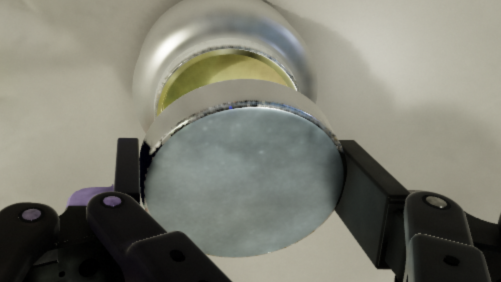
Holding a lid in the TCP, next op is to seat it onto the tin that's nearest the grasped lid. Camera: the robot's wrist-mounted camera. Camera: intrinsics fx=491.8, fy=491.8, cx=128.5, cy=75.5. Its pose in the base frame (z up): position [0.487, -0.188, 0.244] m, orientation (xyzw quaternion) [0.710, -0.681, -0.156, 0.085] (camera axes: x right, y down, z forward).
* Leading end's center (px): [235, 161]
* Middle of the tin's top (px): [227, 116]
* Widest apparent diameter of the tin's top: 151 px
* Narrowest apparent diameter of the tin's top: 135 px
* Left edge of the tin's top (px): [155, 129]
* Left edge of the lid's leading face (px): [142, 178]
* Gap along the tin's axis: 35.6 mm
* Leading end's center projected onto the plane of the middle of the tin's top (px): [226, 116]
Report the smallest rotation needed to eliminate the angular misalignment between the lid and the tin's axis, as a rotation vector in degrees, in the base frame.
[-5, 10, 0]
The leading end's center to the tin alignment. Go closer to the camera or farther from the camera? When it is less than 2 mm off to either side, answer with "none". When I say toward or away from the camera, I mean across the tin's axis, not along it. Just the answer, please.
none
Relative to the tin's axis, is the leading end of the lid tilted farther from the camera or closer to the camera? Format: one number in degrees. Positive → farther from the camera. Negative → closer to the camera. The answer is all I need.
-11
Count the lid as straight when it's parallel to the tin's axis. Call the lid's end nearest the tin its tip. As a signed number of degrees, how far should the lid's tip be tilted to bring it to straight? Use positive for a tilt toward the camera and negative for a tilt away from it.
-11°
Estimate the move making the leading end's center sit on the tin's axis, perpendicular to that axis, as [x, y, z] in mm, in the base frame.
[0.1, -0.4, 0.0]
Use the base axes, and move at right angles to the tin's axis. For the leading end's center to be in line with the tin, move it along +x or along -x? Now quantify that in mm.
0.1 mm +x
